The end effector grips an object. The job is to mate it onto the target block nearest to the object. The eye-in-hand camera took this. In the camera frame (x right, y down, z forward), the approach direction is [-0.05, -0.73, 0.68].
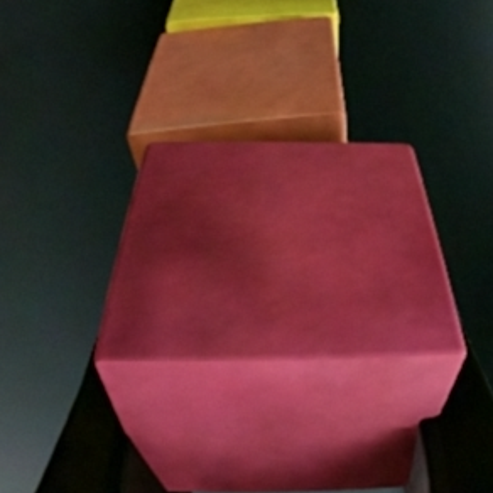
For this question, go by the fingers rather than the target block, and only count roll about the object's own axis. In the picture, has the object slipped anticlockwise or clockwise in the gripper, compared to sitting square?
clockwise
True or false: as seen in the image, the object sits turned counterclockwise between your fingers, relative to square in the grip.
False
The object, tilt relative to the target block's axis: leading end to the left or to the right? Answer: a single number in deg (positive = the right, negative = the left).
0
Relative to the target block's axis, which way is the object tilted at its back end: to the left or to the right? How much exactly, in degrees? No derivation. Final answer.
0 deg
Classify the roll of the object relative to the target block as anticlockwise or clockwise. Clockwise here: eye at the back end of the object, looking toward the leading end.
Clockwise
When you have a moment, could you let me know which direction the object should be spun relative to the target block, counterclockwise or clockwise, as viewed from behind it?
Counterclockwise
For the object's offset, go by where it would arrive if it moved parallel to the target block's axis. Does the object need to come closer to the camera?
No.
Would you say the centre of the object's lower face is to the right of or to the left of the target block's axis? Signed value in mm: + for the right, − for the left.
+5
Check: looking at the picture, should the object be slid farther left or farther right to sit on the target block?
Farther left
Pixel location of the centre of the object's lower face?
(278, 230)
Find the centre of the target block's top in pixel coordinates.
(248, 206)
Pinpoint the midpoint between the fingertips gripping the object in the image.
(279, 265)
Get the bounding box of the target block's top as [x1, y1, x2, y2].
[122, 111, 353, 280]
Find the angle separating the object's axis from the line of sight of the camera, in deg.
45
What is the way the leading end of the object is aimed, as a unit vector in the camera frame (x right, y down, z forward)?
[-0.05, -0.72, 0.69]
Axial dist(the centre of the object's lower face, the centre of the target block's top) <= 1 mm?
No
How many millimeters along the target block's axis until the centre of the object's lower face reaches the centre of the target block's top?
11 mm
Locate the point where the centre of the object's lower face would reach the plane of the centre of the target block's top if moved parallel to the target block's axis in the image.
(277, 182)
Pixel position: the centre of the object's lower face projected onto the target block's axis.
(246, 254)
